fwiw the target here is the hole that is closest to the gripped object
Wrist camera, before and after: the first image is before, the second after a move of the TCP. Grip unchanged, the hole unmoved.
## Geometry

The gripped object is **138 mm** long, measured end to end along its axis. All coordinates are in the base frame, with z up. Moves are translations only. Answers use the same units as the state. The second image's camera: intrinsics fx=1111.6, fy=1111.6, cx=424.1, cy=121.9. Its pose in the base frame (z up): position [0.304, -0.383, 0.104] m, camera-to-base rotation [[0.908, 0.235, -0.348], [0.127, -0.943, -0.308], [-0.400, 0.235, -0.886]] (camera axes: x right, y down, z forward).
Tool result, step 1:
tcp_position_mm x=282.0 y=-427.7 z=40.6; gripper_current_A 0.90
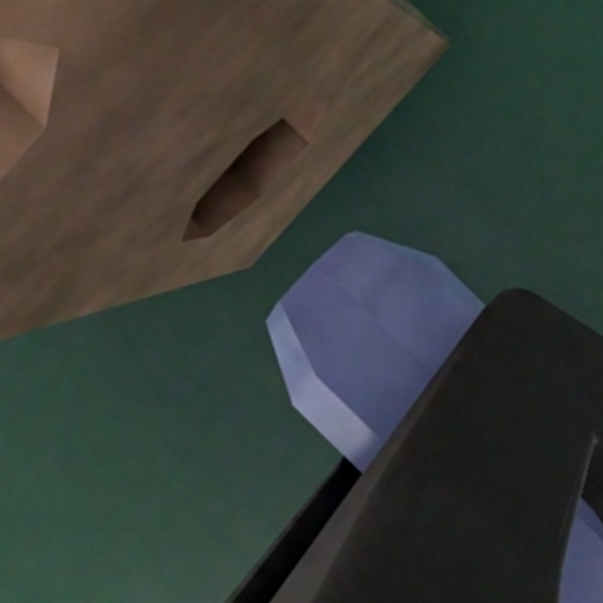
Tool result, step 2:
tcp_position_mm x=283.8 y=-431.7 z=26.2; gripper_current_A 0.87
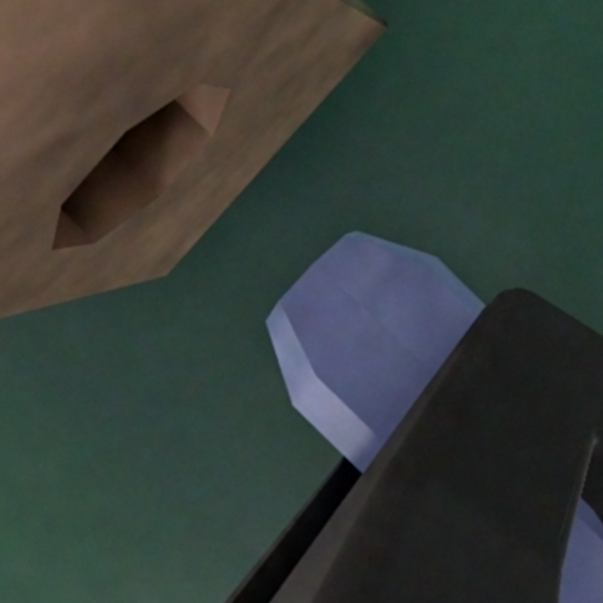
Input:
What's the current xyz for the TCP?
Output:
x=283.8 y=-431.7 z=26.2
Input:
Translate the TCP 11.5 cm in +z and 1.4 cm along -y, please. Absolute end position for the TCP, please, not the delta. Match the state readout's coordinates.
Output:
x=283.8 y=-445.7 z=141.2
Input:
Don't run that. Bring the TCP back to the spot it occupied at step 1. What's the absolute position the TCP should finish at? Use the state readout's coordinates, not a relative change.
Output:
x=282.0 y=-427.7 z=40.6
